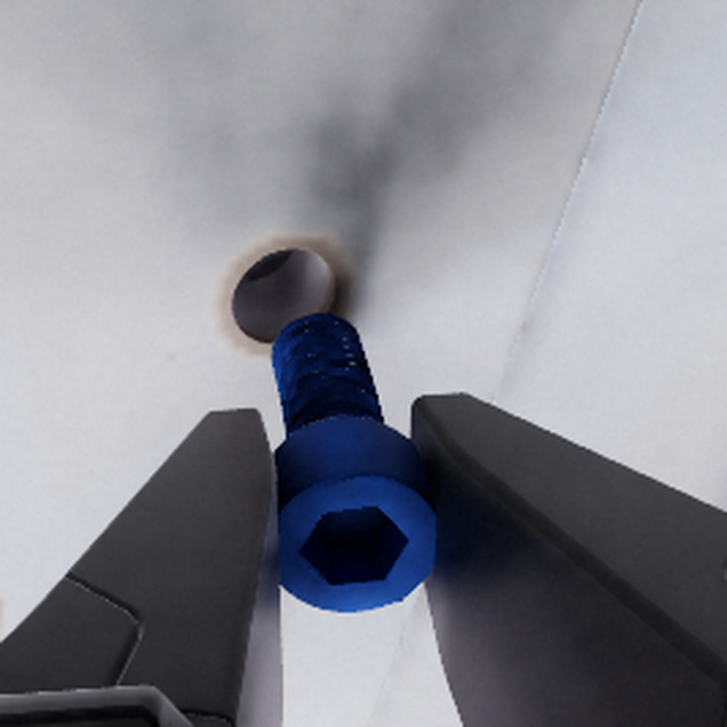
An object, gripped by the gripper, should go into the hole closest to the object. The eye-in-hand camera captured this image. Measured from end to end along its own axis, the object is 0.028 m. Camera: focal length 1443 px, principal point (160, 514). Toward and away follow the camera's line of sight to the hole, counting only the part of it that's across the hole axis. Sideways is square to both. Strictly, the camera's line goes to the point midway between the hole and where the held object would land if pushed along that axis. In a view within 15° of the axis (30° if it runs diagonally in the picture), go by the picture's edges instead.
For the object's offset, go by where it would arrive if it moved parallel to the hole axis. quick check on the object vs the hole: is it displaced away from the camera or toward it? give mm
away from the camera, 5.1 mm
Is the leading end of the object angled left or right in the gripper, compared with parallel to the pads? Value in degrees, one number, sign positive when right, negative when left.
1
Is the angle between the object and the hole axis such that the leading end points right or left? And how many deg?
right, 8°
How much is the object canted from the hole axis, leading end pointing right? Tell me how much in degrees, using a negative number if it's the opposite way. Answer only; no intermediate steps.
8
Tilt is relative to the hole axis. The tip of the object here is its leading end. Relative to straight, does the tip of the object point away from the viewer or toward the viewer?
away
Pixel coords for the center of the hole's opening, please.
(283, 298)
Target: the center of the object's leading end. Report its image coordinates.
(316, 350)
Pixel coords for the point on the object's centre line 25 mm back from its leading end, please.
(349, 520)
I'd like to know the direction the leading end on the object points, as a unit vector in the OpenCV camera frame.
[-0.01, -0.59, 0.81]
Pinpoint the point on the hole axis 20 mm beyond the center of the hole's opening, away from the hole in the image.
(360, 442)
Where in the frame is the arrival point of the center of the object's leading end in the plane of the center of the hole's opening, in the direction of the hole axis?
(308, 336)
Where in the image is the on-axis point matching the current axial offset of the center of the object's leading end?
(290, 312)
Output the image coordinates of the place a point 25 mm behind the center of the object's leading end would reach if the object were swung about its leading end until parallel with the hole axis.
(419, 542)
